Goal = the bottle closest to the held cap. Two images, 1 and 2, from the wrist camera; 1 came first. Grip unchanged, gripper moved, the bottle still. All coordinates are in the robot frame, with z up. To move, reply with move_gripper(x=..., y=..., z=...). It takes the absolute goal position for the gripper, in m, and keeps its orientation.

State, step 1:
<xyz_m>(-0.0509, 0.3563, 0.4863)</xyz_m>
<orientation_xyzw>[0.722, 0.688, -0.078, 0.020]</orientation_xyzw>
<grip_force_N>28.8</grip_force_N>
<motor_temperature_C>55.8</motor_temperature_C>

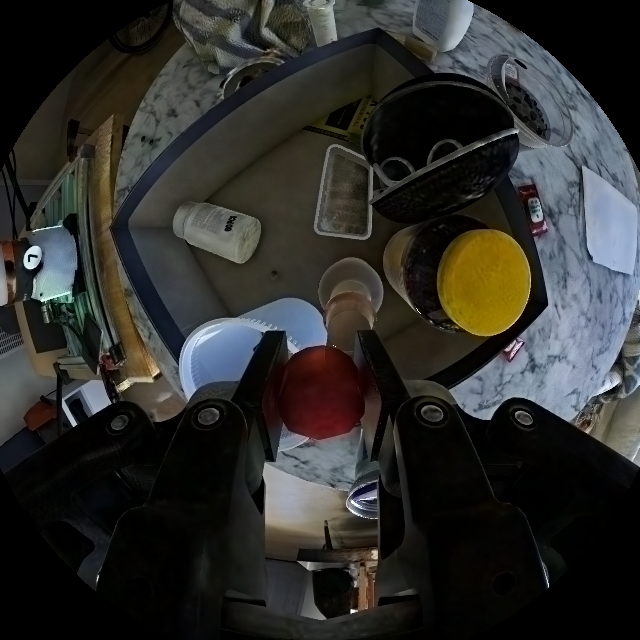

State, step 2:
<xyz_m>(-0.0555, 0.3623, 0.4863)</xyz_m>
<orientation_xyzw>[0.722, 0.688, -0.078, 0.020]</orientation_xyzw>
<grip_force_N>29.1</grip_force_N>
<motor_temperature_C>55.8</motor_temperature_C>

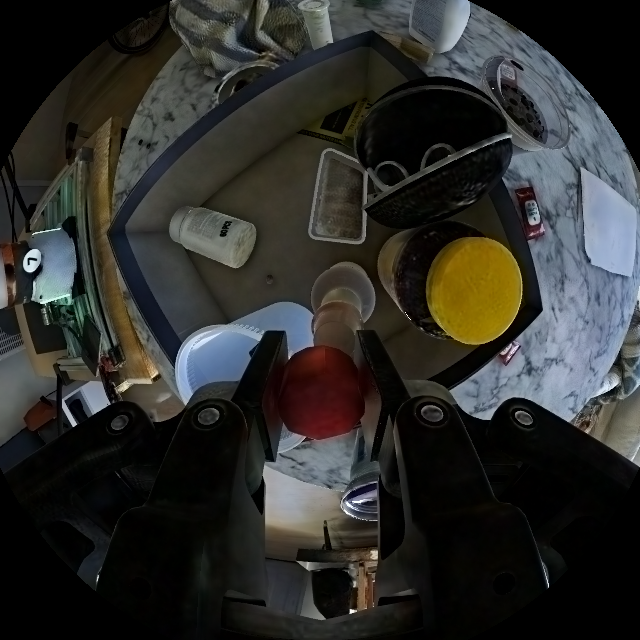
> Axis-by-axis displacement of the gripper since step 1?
(-0.0046, 0.0060, 0.0000)
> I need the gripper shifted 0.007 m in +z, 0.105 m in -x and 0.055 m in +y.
move_gripper(x=-0.1605, y=0.4173, z=0.4933)
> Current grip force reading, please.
29.1 N
